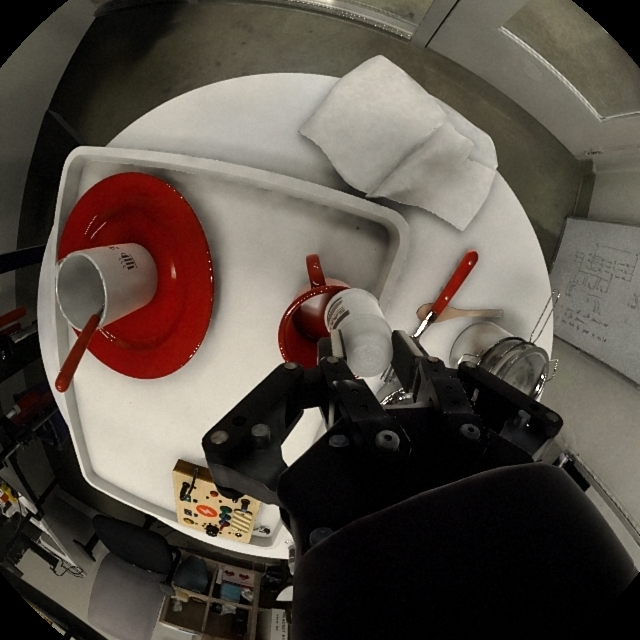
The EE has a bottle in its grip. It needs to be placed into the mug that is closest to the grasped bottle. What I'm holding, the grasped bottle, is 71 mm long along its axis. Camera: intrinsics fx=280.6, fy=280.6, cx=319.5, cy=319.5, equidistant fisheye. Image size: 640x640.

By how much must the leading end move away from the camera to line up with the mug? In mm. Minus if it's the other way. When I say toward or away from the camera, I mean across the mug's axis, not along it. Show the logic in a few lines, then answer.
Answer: Leading end at (353, 316), mug at (332, 339)
Gap along the axis ≈ 8.8 mm
Pushed straight in, it lands at (351, 313)
Its miss has a component of 20.6 px toward the camera
Scale that way ≈ 1.13 px/mm
Offset = 20.6 / 1.13 = 18.2 mm
Answer: 18.2
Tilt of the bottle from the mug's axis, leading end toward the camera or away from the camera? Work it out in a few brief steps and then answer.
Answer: Leading end at (353, 316)
50 mm back along its center line: (364, 343)
If it were straight, that would be at (363, 339)
The difference has a component of 3.6 px away from the camera
At about 1.46 px/mm, that's 3.6 / 1.46 = 2.5 mm
Its rear end leans asin(2.5 / 50) = 3° that way, so its leading end points toward the camera
Answer: Toward
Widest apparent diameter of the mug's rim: 95 px
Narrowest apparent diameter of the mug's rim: 88 px
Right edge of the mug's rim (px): (378, 326)
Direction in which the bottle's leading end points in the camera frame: [-0.03, -0.35, 0.93]
